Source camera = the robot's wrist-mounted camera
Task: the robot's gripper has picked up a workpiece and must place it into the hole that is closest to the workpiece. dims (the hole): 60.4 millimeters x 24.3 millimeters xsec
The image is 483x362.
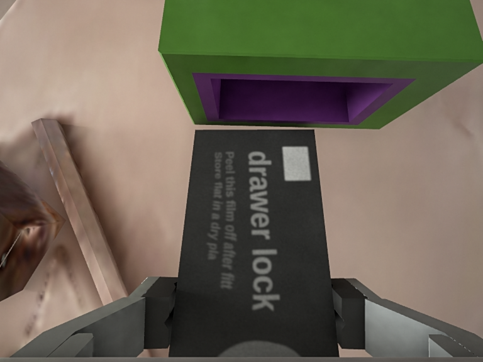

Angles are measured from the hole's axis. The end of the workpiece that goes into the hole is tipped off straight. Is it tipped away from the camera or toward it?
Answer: toward

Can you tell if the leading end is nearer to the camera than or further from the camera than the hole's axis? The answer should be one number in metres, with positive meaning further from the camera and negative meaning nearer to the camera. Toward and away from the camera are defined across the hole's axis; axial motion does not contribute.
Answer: 0.0182

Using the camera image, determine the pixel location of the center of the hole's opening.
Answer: x=291, y=104

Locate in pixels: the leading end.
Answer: x=253, y=137

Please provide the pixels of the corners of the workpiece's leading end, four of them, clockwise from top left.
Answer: x=195, y=126, x=314, y=129, x=299, y=145, x=203, y=143

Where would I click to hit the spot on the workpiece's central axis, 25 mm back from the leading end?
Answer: x=253, y=186

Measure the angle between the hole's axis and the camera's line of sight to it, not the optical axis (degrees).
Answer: 56

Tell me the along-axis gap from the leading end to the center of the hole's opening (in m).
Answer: 0.0045

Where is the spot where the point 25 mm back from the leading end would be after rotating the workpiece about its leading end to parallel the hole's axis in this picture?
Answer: x=252, y=186

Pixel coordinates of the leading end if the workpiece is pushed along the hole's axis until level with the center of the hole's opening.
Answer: x=253, y=129
